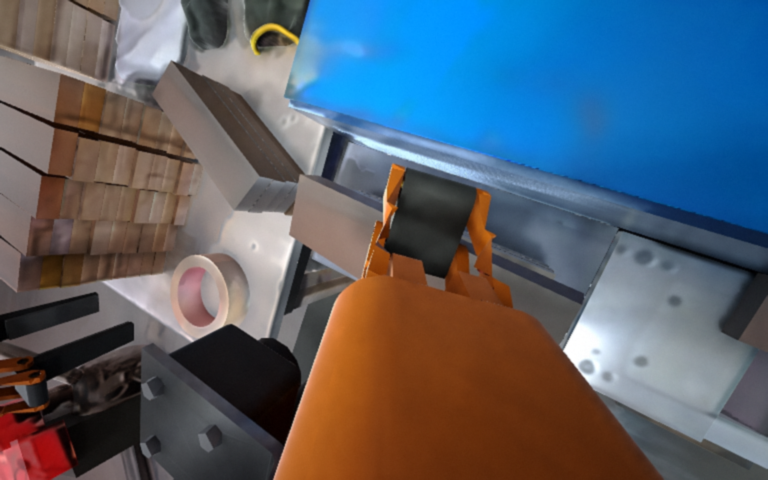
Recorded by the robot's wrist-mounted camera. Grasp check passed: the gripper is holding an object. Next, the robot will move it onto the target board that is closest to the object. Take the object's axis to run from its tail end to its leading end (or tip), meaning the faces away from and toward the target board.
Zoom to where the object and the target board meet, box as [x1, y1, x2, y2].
[200, 20, 660, 480]
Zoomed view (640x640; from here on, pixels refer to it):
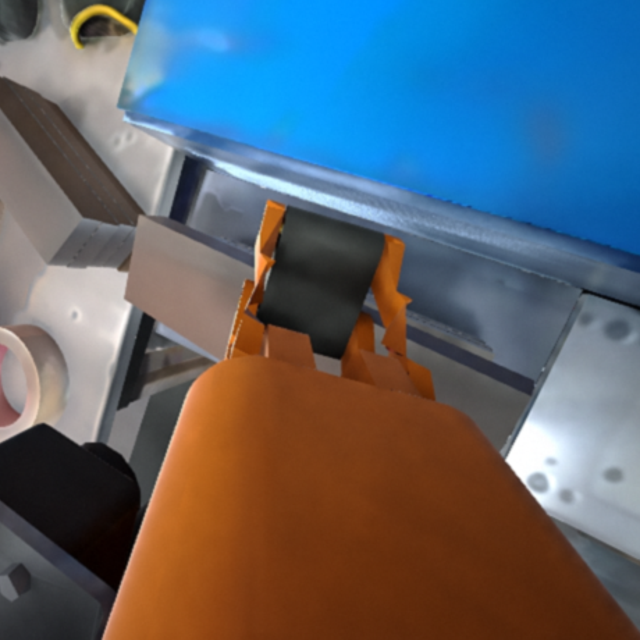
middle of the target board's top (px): (310, 322)
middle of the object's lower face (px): (289, 326)
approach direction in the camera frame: [0.38, -0.04, 0.92]
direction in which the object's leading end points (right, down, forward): [0.58, -0.12, 0.81]
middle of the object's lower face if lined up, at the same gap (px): (280, 331)
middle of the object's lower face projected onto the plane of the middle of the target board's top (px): (318, 319)
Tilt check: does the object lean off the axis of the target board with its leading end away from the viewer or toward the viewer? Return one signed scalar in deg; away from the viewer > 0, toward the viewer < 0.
-14
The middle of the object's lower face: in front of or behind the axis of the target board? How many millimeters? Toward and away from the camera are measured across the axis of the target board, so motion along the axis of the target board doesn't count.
in front, 4.7 mm
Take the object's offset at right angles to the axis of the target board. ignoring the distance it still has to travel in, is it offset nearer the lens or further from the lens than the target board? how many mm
nearer the lens, 4.7 mm
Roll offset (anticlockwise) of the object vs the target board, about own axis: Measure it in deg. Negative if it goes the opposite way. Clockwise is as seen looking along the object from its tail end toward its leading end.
0
